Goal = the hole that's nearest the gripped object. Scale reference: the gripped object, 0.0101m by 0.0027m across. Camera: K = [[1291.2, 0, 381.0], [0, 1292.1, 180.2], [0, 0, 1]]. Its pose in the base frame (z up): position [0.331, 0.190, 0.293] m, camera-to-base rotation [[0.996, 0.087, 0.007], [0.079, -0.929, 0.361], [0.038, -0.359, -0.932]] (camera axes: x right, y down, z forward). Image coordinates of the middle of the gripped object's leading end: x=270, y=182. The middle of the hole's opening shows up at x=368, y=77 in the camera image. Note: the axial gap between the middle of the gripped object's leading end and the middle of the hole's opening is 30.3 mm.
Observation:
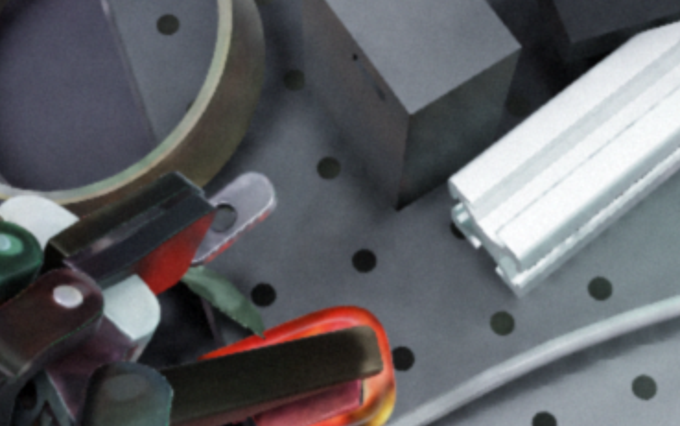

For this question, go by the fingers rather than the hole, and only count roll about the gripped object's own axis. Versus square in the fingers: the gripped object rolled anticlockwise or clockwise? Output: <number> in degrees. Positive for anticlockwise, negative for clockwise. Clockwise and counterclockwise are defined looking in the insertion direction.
8
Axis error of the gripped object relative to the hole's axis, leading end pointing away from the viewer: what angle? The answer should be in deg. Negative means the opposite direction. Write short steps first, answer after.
If it were straight, the gripped object would be seen about 81° from end-on
It's seen about 87° from end-on
Its rear end leans 87 - 81 = 6° away from the viewer, so its leading end points toward the viewer
So: -6
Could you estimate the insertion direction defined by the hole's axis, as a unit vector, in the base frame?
[0.78, 0.63, 0.00]
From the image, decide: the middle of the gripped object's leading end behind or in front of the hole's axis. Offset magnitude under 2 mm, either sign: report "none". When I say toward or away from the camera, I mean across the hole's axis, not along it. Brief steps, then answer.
Leading end at x=270, y=182, hole at x=368, y=77
Gap along the axis ≈ 30.3 mm
Pushed straight in, it lands at x=394, y=106
Its miss has a component of 7.2 px toward the viewer
Scale that way ≈ 1.28 px/mm
Offset = 7.2 / 1.28 = 5.6 mm
So: in front
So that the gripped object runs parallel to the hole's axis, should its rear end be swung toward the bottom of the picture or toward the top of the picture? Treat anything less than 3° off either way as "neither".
up
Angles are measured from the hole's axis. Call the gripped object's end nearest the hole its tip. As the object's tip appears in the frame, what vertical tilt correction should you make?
Tip tilted down
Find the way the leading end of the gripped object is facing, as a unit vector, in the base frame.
[0.73, 0.67, 0.15]
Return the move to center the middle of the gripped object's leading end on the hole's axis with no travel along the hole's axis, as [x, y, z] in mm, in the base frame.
[-5.9, 7.4, -2.5]
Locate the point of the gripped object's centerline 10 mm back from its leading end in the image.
x=230, y=213
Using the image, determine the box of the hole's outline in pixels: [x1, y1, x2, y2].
[352, 51, 384, 103]
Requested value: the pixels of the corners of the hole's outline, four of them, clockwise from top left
x=353, y=51, x=384, y=94, x=383, y=103, x=352, y=60
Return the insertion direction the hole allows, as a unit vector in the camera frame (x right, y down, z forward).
[0.83, -0.51, 0.23]
